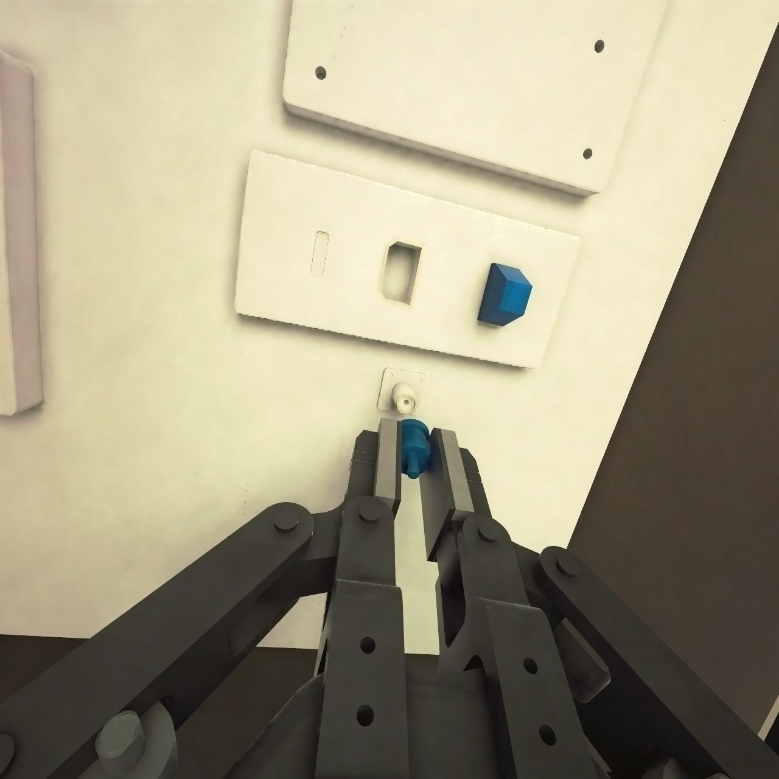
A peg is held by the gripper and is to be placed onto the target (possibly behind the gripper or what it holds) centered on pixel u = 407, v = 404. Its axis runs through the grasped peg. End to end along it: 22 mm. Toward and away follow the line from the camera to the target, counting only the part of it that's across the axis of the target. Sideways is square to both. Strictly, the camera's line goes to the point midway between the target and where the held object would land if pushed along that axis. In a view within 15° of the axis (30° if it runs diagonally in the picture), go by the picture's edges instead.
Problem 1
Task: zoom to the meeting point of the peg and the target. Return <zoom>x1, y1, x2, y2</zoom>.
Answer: <zoom>330, 350, 480, 500</zoom>
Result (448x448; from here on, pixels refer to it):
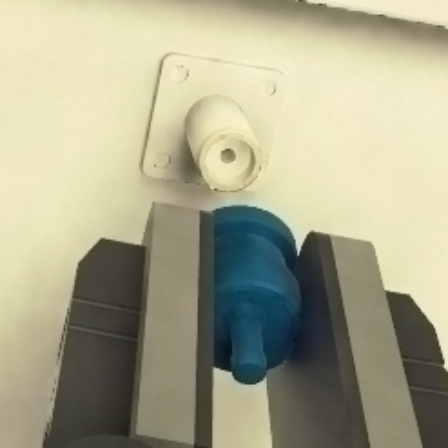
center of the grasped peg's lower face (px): (238, 248)
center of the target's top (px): (231, 162)
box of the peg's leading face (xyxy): [181, 201, 296, 293]
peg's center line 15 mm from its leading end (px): (244, 331)
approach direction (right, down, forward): [-0.12, -0.30, 0.95]
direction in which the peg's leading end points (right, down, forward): [0.00, -0.50, 0.86]
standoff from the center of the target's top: 4.4 mm
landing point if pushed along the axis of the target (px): (232, 234)
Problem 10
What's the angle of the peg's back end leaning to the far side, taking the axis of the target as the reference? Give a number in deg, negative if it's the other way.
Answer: +9
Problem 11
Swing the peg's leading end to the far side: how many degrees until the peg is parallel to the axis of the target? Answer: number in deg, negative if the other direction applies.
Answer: +9
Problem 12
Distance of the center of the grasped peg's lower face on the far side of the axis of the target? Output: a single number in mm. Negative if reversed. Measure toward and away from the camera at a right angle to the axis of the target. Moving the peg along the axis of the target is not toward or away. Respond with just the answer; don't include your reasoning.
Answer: +9.0
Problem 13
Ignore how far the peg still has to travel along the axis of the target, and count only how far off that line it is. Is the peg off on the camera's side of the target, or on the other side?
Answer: the other side
